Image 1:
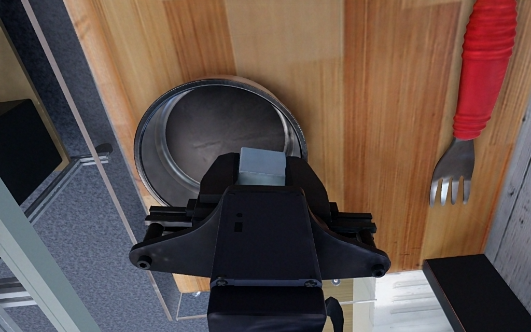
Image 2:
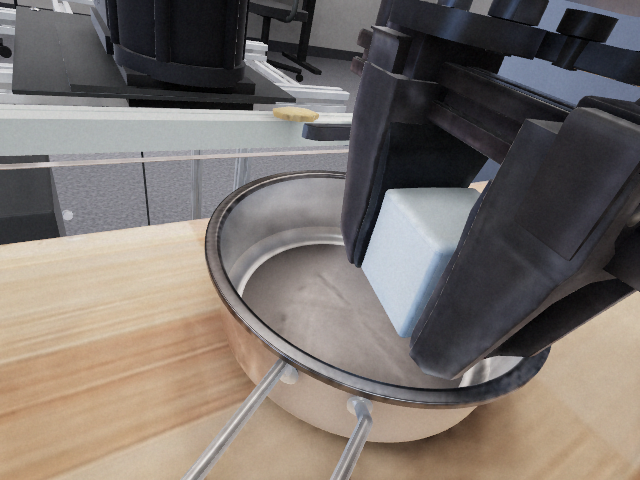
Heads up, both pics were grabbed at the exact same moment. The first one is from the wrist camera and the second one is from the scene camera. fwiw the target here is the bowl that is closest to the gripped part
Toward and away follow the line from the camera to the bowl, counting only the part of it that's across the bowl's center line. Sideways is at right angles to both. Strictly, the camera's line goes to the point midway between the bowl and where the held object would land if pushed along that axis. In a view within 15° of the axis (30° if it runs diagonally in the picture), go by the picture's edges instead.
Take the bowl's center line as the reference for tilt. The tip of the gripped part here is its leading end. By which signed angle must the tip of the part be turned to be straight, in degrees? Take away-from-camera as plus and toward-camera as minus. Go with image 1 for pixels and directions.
+2°

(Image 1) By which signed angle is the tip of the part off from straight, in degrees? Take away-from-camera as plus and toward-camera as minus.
-2°

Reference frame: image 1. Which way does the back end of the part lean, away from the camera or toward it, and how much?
Away from the camera, 2 degrees.

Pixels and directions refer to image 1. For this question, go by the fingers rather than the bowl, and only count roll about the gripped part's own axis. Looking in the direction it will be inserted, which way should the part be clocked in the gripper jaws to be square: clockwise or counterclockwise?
Counterclockwise

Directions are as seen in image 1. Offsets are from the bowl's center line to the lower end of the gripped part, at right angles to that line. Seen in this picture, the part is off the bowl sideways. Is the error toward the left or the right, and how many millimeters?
Toward the right, 21 mm
